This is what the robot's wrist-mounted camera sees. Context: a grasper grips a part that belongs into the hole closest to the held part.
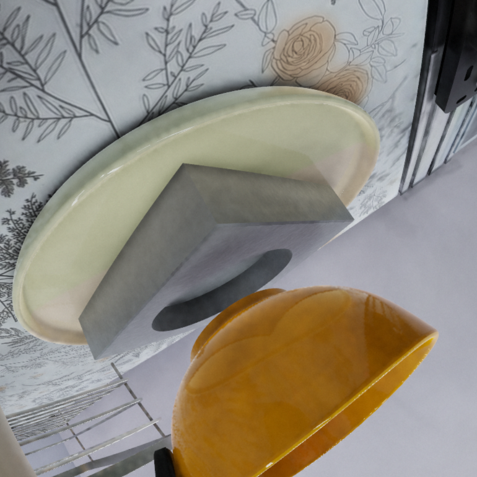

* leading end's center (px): (244, 334)
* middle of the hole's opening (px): (224, 293)
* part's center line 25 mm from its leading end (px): (278, 377)
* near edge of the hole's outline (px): (213, 273)
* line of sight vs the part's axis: 63°
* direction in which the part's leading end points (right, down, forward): [-0.55, -0.58, 0.60]
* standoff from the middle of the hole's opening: 26.9 mm
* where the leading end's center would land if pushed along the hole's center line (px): (215, 281)
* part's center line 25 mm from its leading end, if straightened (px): (273, 383)
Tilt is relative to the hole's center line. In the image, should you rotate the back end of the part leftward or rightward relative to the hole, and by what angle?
Leftward, 7°
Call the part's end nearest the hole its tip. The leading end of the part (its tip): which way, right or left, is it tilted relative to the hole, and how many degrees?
Left, 7°
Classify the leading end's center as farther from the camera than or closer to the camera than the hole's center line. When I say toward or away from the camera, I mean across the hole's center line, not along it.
closer
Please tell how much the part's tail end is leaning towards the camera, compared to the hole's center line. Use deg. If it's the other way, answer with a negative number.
+21
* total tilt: 23°
